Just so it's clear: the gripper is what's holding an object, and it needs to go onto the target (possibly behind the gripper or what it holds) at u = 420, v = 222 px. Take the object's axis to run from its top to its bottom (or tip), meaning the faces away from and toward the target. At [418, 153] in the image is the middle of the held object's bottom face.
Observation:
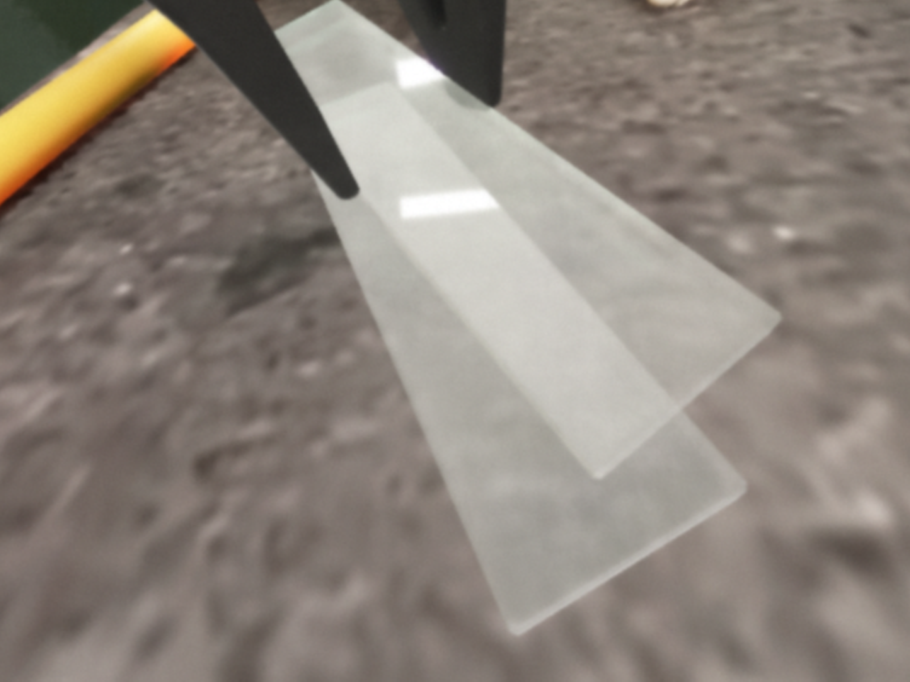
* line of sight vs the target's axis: 49 deg
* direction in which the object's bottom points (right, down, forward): [0.19, 0.53, 0.83]
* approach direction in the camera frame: [0.15, 0.65, 0.75]
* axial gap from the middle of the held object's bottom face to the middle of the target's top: 0.0078 m
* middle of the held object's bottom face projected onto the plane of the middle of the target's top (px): [426, 187]
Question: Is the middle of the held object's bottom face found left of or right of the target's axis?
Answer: right
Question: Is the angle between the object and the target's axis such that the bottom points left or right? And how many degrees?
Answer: right, 4 deg
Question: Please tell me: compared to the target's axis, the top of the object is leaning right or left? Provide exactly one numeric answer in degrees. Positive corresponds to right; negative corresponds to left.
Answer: -4
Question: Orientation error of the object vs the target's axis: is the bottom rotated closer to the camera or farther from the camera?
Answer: farther
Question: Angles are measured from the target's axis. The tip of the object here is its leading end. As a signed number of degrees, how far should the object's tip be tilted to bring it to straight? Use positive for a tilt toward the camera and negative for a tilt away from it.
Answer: +8°
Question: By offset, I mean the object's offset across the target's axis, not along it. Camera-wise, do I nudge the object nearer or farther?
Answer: nearer
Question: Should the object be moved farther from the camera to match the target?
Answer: No
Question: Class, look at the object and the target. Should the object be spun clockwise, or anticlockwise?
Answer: clockwise
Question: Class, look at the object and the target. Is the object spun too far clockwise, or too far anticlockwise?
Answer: anticlockwise
